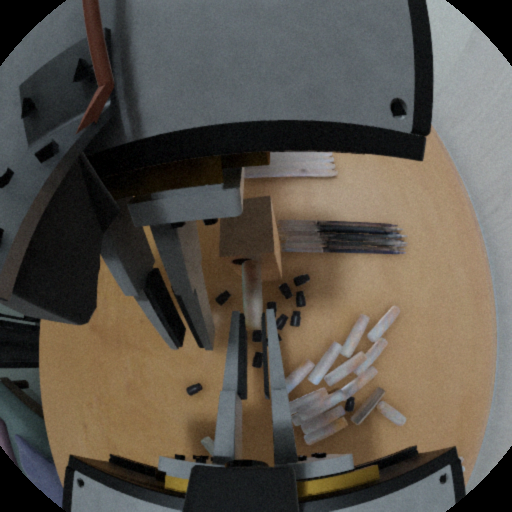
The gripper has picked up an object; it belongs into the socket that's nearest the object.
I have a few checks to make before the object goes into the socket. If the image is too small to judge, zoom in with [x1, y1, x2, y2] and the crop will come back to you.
[210, 240, 310, 340]
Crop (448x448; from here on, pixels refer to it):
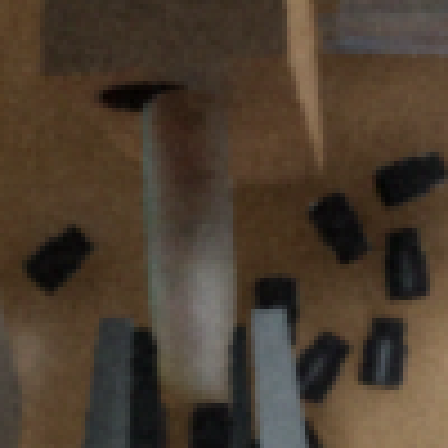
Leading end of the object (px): (184, 98)
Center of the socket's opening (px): (145, 97)
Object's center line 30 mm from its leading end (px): (193, 337)
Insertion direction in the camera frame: [-0.04, -0.95, 0.31]
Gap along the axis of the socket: 1.0 mm
